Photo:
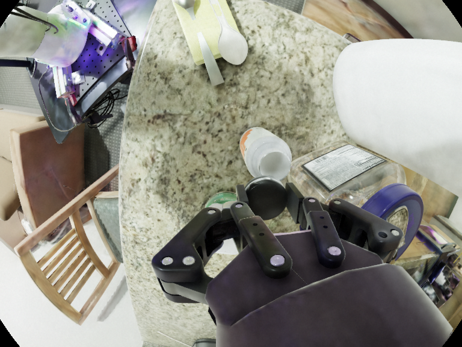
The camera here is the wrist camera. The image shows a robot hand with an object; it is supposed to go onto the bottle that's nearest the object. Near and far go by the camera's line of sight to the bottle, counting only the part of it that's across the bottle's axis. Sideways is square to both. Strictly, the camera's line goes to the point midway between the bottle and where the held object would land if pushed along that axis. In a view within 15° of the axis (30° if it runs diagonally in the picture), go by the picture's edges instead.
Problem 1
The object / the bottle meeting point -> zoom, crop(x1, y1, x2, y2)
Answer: crop(200, 130, 340, 270)
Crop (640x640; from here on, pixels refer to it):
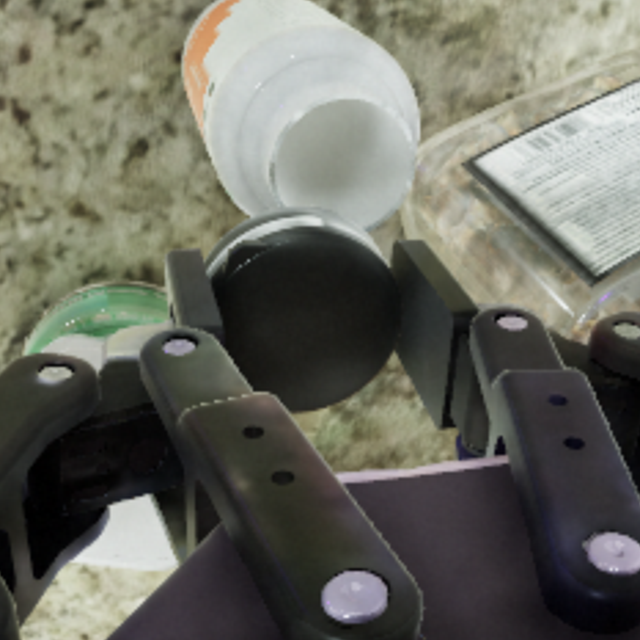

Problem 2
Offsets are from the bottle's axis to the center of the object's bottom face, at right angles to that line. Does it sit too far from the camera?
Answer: Yes.

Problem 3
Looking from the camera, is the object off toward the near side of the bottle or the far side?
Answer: Far side
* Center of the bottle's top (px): [344, 168]
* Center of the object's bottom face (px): [291, 296]
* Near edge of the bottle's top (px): [308, 103]
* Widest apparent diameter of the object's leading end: 196 px
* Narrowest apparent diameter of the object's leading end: 169 px
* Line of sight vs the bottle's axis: 25°
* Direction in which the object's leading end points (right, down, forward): [0.00, -0.37, 0.93]
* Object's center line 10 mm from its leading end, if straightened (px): [301, 319]
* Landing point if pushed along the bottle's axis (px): [282, 275]
